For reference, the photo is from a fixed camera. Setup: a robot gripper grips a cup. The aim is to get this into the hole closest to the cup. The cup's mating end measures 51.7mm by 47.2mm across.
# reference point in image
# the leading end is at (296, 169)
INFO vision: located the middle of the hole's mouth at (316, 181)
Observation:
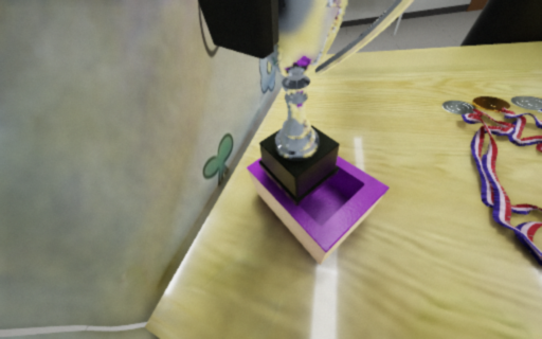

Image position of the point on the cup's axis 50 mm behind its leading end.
(298, 126)
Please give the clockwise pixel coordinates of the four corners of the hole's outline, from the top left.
(272, 179), (312, 149), (365, 184), (320, 226)
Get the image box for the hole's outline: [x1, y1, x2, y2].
[272, 149, 365, 226]
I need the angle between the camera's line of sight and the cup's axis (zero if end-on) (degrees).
33°
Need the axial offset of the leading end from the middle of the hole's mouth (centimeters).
0.54 cm
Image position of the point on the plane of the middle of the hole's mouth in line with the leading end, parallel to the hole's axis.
(297, 173)
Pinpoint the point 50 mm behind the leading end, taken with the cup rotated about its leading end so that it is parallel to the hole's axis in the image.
(294, 123)
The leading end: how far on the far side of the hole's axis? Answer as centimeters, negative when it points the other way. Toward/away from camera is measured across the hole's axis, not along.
+0.88
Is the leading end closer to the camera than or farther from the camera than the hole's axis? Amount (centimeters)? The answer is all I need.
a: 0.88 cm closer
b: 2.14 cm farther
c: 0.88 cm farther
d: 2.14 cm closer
c
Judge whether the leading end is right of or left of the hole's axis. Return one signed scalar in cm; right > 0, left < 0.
-1.69
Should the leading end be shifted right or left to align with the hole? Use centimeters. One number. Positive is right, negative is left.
+1.69
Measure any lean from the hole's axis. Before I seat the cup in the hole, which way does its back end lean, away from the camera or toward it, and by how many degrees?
Toward the camera, by 4 degrees.
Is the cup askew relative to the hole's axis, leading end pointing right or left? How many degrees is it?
left, 3°
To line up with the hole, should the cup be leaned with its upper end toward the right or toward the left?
Its upper end should be leaned toward the left.
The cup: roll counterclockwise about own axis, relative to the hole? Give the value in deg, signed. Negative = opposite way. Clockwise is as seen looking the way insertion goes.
-1
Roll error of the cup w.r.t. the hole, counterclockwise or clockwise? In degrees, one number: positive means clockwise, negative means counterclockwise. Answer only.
+1
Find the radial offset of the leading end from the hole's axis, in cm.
1.90 cm
